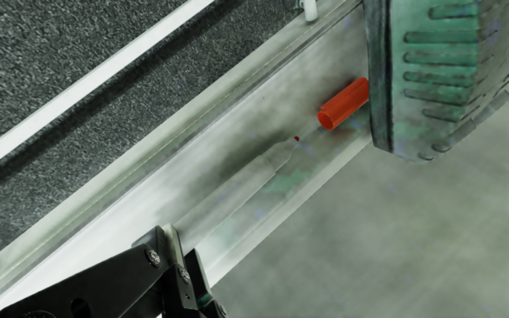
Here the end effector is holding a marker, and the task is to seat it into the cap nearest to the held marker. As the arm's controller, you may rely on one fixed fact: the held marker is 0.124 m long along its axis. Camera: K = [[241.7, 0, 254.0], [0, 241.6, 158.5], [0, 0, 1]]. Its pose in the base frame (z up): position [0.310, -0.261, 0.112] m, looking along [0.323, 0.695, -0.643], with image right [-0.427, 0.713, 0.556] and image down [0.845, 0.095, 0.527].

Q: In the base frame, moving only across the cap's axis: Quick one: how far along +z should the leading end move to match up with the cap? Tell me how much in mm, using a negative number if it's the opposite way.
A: 0.7
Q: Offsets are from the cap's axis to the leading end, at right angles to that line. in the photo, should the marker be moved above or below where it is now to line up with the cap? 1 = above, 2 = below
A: 2
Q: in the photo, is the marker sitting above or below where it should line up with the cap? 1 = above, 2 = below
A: 1
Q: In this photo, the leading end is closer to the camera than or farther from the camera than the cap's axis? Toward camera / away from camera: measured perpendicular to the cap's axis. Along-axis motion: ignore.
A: closer
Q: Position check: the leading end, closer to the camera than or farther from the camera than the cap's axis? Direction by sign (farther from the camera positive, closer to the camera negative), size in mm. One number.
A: -2.1
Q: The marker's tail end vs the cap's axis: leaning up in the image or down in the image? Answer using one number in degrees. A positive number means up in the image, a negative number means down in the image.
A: -2.7
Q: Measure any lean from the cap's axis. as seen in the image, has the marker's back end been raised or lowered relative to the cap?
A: it's been lowered.
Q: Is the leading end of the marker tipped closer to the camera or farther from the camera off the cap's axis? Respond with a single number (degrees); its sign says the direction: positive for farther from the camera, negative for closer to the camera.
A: 6.2
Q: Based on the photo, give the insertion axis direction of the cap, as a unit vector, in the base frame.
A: [-0.77, 0.64, -0.01]
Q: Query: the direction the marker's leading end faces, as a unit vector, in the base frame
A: [-0.72, 0.68, -0.12]
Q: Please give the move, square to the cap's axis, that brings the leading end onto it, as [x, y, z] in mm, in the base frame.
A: [2.0, 2.4, 0.7]
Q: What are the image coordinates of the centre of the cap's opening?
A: (325, 120)
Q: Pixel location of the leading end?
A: (298, 137)
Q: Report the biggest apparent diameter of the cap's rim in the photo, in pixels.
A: 20 px
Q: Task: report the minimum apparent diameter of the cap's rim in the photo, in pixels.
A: 10 px
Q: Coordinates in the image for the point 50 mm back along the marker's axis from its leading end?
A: (243, 184)
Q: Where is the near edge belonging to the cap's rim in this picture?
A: (329, 117)
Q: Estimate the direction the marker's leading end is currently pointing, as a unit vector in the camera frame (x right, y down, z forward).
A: [0.73, -0.61, 0.31]
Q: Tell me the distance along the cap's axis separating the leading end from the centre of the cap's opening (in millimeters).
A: 25.0 mm
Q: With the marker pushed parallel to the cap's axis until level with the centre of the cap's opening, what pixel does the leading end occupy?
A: (324, 117)
